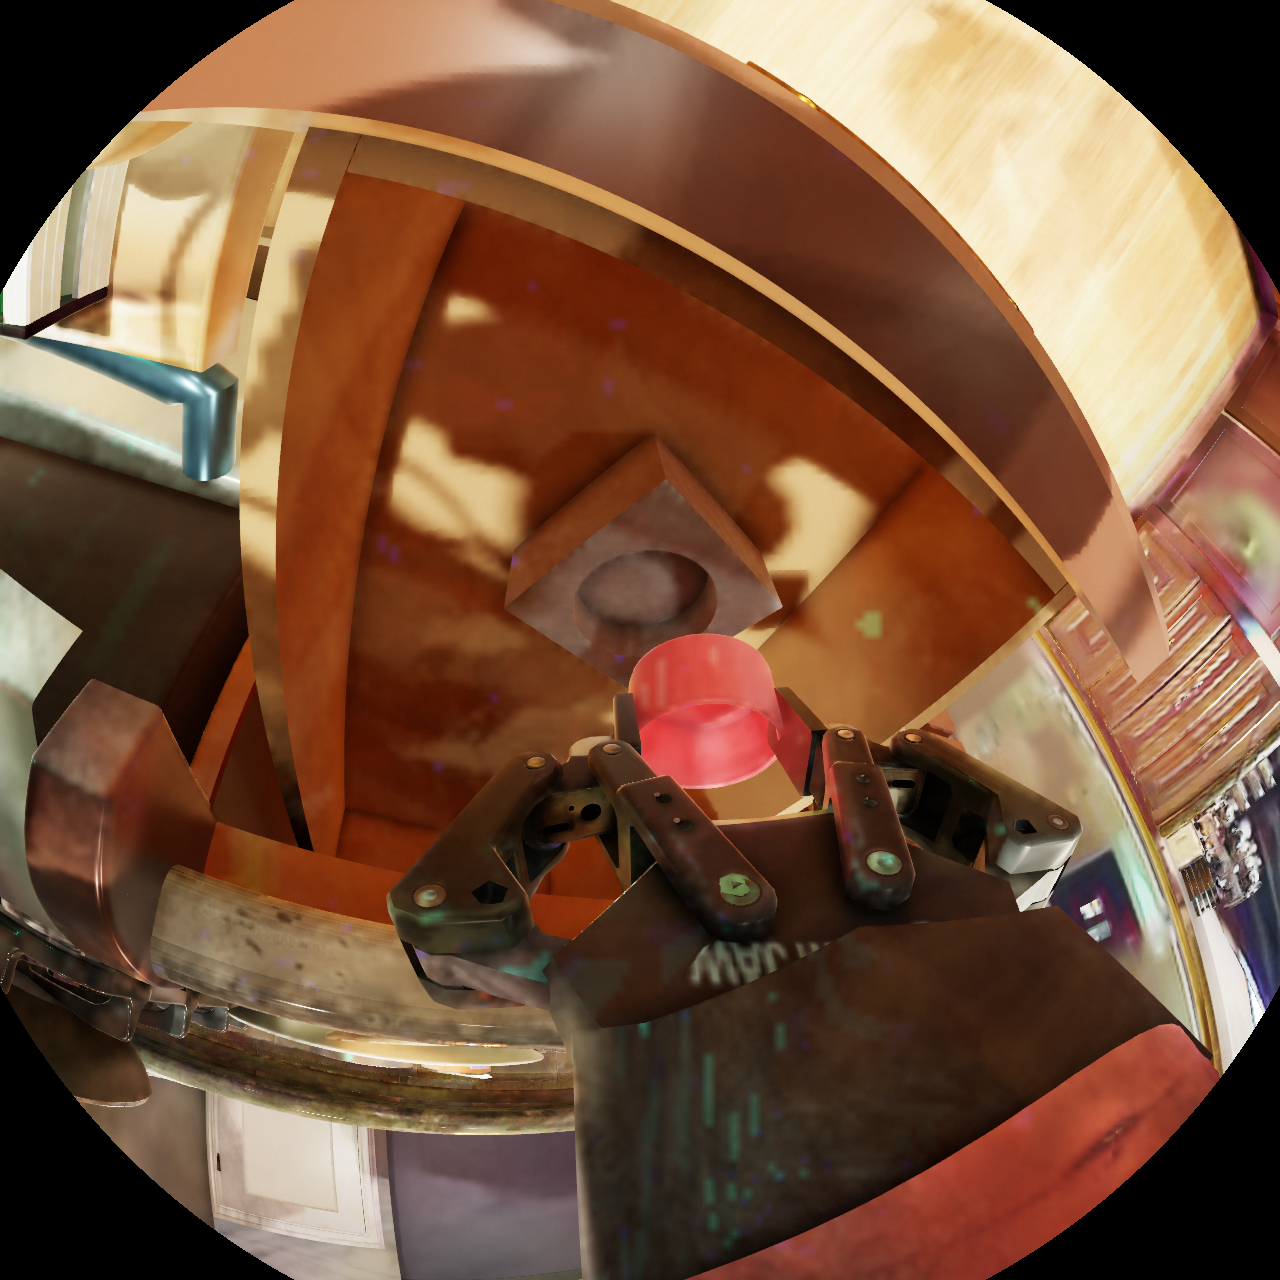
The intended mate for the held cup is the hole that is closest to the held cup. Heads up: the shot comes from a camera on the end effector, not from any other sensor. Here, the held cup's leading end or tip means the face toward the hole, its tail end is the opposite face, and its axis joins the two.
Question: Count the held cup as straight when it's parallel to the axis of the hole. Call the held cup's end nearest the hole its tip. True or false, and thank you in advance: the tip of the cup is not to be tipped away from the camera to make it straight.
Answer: True
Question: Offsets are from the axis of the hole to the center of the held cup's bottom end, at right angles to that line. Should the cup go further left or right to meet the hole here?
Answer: left
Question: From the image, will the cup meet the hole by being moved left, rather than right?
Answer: Yes
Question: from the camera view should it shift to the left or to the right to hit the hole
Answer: to the left
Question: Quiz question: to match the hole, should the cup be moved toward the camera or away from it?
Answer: Toward it
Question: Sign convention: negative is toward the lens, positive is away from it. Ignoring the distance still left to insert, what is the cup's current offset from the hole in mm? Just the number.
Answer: 17.7
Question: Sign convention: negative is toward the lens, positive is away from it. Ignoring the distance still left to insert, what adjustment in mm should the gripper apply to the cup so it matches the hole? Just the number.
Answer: -17.7
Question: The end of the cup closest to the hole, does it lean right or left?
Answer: It leans right.
